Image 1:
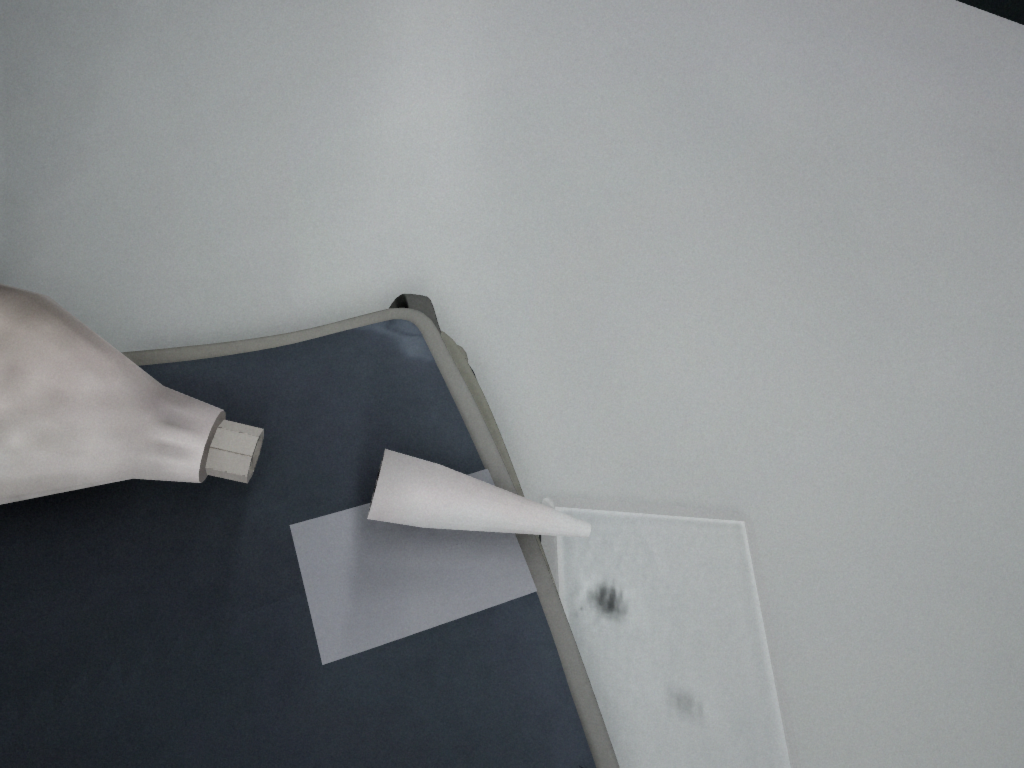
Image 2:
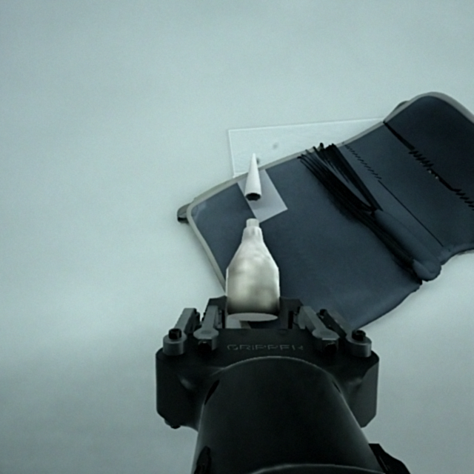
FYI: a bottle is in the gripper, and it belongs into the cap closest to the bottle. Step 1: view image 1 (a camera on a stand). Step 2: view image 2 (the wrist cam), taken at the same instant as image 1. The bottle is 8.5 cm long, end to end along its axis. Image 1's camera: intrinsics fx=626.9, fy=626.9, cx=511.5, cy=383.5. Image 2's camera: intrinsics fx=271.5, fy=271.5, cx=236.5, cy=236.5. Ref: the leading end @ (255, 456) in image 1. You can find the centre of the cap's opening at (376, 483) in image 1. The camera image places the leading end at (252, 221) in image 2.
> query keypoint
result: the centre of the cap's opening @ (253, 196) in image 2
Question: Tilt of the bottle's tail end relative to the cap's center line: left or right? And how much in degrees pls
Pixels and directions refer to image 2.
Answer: 0°
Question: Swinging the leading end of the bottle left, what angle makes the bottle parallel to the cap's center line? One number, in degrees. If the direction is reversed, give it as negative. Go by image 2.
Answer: 0
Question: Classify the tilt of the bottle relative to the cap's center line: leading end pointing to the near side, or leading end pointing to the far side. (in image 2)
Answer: far side
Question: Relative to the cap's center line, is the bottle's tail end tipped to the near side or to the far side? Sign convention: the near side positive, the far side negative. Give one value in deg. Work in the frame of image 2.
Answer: +2
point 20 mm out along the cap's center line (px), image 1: (284, 463)
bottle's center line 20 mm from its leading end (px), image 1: (156, 433)
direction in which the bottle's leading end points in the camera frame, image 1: [0.94, 0.26, 0.23]
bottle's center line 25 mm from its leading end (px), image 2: (252, 246)
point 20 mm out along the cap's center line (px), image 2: (252, 215)
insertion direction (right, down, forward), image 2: [0.03, -0.92, 0.39]
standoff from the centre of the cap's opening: 26 mm
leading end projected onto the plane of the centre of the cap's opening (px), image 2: (252, 196)
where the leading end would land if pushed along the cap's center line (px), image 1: (376, 482)
